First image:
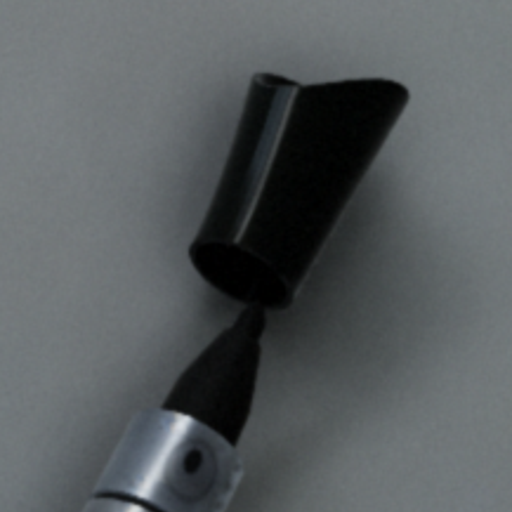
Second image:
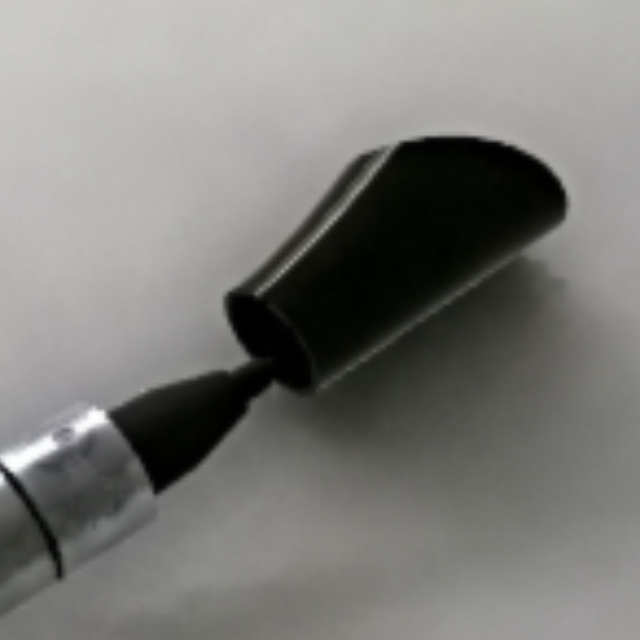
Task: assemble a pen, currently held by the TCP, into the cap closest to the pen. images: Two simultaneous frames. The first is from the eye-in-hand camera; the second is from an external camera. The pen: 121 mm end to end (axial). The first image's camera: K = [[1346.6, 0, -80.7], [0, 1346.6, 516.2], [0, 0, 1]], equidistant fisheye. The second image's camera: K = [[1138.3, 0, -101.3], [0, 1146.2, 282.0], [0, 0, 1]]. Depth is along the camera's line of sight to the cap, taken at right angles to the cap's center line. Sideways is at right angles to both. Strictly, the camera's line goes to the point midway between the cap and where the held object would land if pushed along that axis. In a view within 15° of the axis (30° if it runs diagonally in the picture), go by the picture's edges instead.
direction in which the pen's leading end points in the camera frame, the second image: [0.86, -0.45, 0.25]
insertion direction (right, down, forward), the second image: [0.81, -0.55, 0.19]
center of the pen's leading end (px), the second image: x=276, y=364
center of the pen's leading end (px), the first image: x=259, y=304
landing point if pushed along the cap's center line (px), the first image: x=268, y=288
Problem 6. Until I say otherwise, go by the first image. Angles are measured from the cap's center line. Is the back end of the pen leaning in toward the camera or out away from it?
toward
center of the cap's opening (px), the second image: x=270, y=342
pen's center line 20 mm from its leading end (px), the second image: x=140, y=447
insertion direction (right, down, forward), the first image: [0.50, -0.84, 0.19]
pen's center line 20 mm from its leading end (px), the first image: x=199, y=423
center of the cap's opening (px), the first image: x=241, y=274
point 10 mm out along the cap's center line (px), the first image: x=208, y=334
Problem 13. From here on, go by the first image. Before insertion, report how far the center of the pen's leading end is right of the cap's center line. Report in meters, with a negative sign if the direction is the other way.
0.004
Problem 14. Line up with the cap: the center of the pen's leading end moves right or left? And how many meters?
0.004 m left
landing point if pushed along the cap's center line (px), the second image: x=293, y=351
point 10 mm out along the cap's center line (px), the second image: x=207, y=389
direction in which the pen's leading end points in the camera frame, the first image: [0.49, -0.82, 0.31]
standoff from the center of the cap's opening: 0.003 m
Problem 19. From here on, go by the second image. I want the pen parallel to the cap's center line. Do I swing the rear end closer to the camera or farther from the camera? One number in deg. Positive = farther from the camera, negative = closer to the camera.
5.2
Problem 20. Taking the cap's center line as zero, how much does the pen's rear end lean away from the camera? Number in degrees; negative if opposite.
-5.2
